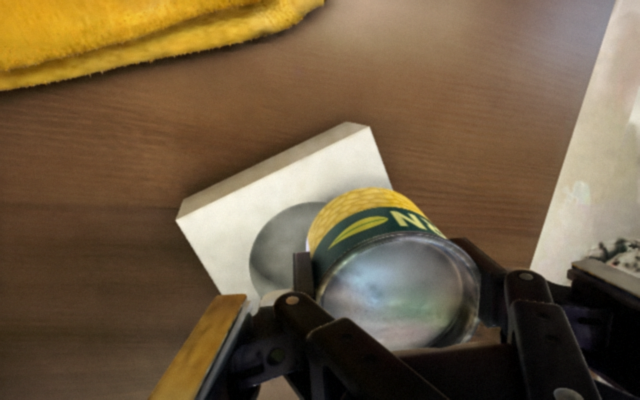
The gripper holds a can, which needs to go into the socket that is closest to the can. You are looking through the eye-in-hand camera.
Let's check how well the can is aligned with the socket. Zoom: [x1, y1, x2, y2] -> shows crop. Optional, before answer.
[230, 10, 550, 330]
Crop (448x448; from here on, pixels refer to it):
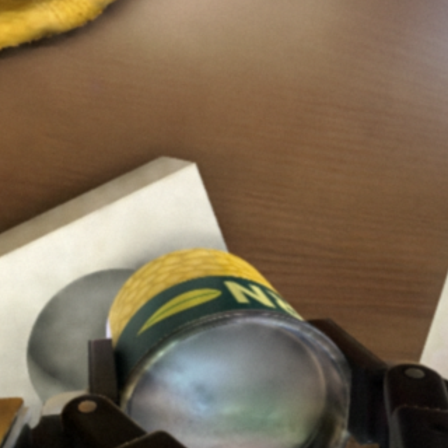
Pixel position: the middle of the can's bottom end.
(192, 329)
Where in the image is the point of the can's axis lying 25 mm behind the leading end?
(208, 364)
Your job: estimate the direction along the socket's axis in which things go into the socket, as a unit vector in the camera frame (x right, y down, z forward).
[-0.25, -0.26, 0.93]
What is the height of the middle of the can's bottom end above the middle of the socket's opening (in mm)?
6
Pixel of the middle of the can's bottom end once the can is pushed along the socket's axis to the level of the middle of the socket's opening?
(186, 323)
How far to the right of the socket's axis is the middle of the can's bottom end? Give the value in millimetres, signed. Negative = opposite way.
+28
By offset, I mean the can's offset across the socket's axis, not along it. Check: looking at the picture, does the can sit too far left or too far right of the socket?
Too far right
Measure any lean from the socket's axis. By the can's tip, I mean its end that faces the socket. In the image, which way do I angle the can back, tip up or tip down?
Tip down
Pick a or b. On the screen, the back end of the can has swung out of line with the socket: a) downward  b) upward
a
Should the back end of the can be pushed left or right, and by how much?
Right, 9°
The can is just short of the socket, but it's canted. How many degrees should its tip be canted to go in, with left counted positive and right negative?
+9°
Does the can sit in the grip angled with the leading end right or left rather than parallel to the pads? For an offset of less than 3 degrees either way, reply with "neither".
neither
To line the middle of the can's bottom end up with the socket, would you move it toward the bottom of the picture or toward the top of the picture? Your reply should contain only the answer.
Down
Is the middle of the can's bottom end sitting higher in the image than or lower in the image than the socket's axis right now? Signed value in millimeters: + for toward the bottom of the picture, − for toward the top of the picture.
-8
